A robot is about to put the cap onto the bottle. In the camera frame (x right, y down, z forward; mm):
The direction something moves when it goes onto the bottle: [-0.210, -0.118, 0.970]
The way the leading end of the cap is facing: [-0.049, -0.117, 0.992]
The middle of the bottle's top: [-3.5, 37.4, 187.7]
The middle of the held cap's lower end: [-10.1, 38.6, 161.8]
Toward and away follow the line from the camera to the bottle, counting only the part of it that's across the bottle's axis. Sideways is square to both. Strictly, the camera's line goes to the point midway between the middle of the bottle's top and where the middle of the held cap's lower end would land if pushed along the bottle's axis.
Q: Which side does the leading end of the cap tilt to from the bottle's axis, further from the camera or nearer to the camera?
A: further
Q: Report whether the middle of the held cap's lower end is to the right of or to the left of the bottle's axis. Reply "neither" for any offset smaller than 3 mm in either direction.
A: left
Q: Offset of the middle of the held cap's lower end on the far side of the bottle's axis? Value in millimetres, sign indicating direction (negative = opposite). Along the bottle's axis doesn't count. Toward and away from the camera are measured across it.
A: -7.0
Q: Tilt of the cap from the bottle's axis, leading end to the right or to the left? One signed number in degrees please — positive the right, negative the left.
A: 8
